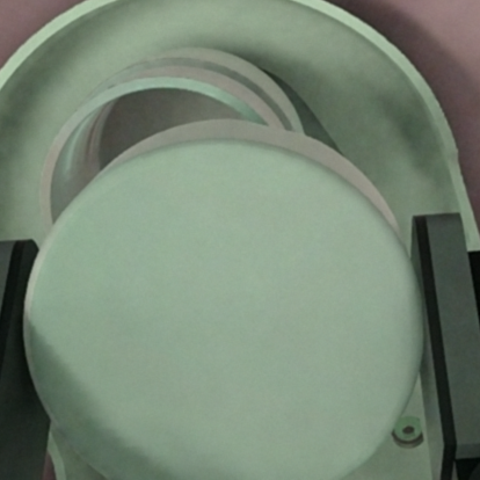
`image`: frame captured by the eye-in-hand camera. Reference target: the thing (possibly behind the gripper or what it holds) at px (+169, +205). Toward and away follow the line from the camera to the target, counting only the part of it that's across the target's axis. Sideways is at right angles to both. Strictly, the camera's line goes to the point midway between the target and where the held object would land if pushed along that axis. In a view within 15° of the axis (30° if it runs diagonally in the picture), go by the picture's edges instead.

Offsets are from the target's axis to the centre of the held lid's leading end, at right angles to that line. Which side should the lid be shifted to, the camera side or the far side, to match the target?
The camera side, 3.1 mm.
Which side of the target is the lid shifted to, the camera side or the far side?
The far side, 3.1 mm.
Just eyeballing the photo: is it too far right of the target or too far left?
It's too far right.
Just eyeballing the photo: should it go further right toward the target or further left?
It should go further left.
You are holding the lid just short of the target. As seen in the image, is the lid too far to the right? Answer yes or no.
Yes
